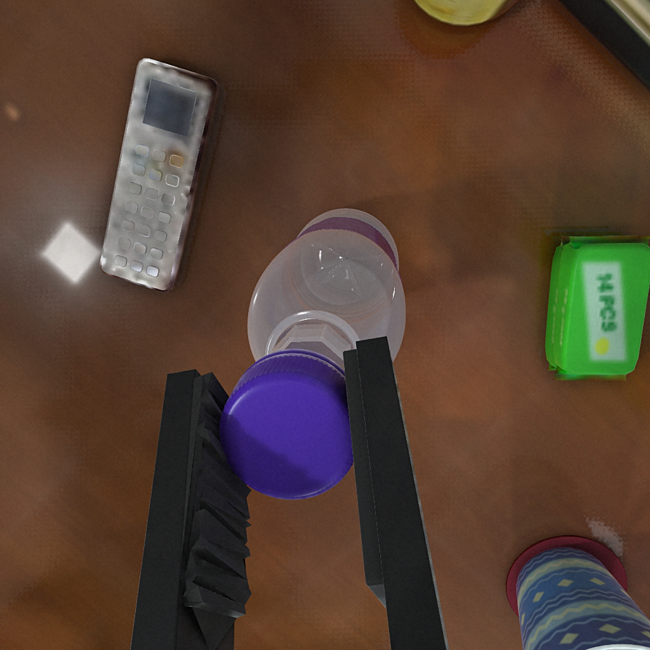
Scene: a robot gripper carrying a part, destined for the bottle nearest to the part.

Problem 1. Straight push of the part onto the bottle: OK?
No. Move the part 2.3 mm further from the camera. Then push it straight on.
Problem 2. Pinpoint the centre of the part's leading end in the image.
(297, 407)
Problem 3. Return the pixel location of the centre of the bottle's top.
(308, 376)
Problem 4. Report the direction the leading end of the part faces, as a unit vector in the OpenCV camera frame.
[0.07, -0.28, 0.96]
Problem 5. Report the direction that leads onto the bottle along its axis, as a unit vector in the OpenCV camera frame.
[0.08, -0.26, 0.96]
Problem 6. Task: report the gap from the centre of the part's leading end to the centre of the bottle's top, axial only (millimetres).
27.5 mm
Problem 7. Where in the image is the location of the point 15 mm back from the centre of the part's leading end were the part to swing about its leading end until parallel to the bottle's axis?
(287, 436)
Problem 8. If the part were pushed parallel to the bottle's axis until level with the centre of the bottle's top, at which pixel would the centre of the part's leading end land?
(309, 368)
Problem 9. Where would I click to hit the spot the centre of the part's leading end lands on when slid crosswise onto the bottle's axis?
(295, 416)
